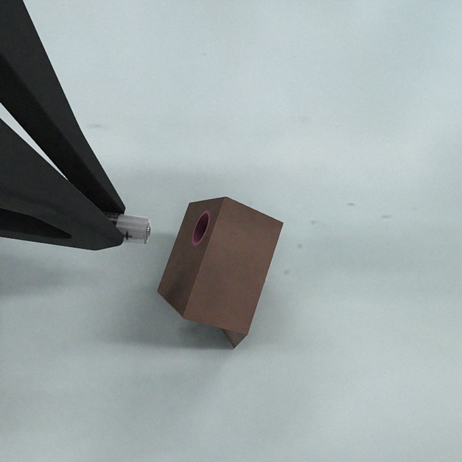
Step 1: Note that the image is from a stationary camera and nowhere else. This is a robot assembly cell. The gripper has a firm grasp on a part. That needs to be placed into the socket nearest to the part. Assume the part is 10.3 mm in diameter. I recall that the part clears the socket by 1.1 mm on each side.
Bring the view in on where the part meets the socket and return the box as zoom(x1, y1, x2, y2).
zoom(110, 180, 240, 310)
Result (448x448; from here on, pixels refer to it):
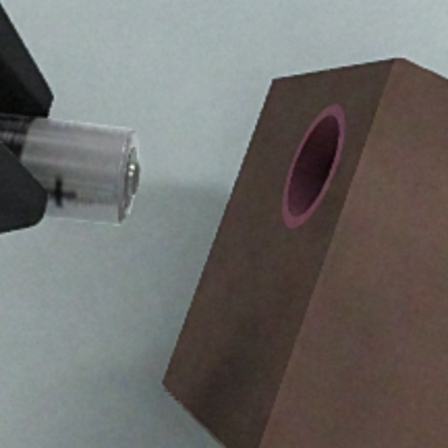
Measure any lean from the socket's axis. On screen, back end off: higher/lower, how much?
Lower, 14°
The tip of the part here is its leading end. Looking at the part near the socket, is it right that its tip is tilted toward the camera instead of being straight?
Yes
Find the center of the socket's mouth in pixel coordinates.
(312, 165)
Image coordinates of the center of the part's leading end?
(137, 178)
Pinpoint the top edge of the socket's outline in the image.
(332, 114)
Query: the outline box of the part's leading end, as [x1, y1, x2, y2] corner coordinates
[126, 130, 146, 226]
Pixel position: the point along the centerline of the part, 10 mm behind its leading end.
(39, 166)
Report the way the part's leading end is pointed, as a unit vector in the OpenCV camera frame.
[0.99, 0.12, 0.10]
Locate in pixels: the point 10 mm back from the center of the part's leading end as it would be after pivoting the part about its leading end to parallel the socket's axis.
(43, 144)
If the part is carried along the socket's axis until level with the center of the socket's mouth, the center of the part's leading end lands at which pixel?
(290, 233)
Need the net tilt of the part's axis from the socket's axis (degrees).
24°
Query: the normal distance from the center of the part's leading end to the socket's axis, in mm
8.2 mm
